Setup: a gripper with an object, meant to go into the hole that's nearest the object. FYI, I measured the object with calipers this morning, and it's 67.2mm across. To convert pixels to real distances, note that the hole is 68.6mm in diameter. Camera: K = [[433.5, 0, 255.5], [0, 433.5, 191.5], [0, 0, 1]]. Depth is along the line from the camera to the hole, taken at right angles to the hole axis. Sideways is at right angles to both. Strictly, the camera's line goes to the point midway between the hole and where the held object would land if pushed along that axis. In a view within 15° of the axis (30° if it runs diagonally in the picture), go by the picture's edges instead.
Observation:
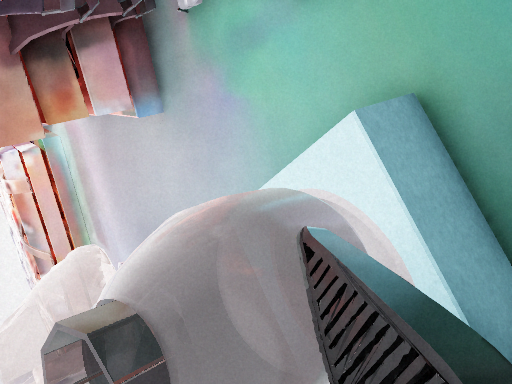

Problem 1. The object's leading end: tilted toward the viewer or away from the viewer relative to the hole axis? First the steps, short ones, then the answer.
If it were straight, the object would be seen about 60° from end-on
It's seen about 38° from end-on
Its back end leans 60 - 38 = 22° toward the viewer, so its leading end points away from the viewer
Final answer: away
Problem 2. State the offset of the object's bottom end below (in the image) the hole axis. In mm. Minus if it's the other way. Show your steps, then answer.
Leading end at [289, 282], hole at [333, 287]
Gap along the axis ≈ 16.2 mm
Pushed straight in, it lands at [323, 264]
Its miss has a component of 24.8 px toward the top of the picture
Scale that way ≈ 2.83 px/mm
Offset = 24.8 / 2.83 = 8.8 mm
Final answer: -8.8
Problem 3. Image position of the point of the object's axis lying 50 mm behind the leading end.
[183, 338]
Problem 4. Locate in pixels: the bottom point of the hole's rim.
[384, 377]
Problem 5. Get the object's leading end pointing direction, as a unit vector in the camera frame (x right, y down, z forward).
[0.60, -0.12, 0.79]
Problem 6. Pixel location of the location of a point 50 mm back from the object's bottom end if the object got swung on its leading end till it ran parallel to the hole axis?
[155, 353]
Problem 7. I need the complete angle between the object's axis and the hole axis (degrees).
23°
